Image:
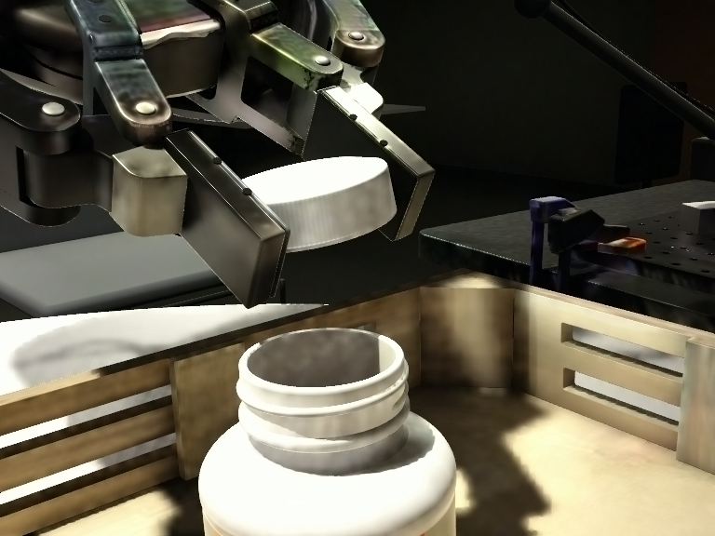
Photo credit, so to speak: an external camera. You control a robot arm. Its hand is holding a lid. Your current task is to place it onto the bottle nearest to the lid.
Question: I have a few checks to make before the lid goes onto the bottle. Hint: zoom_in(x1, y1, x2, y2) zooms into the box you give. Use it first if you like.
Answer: zoom_in(160, 110, 500, 450)
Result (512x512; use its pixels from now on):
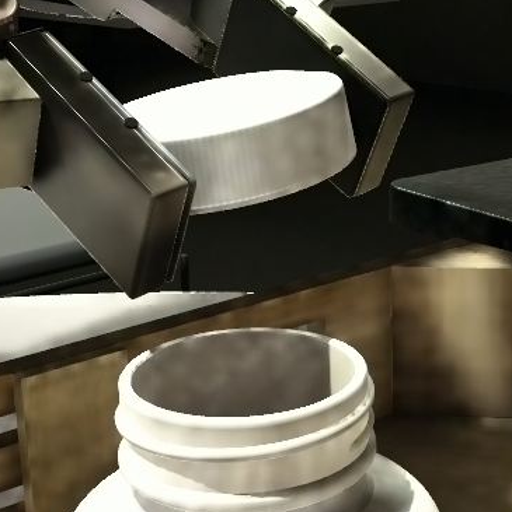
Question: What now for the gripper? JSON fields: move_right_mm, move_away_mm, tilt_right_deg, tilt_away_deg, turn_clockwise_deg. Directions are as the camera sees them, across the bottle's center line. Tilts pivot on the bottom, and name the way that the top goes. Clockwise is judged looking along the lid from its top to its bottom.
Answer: {"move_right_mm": 0.6, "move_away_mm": -26.8, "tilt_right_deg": 9, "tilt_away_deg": 2, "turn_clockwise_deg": 0}
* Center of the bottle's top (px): (243, 369)
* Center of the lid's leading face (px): (229, 172)
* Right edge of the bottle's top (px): (368, 362)
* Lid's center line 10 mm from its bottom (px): (216, 111)
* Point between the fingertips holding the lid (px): (288, 198)
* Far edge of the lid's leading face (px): (227, 142)
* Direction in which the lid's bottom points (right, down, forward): [0.18, 0.93, 0.31]
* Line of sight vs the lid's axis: 75°
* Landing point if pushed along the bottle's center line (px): (236, 307)
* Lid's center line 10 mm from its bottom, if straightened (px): (226, 109)
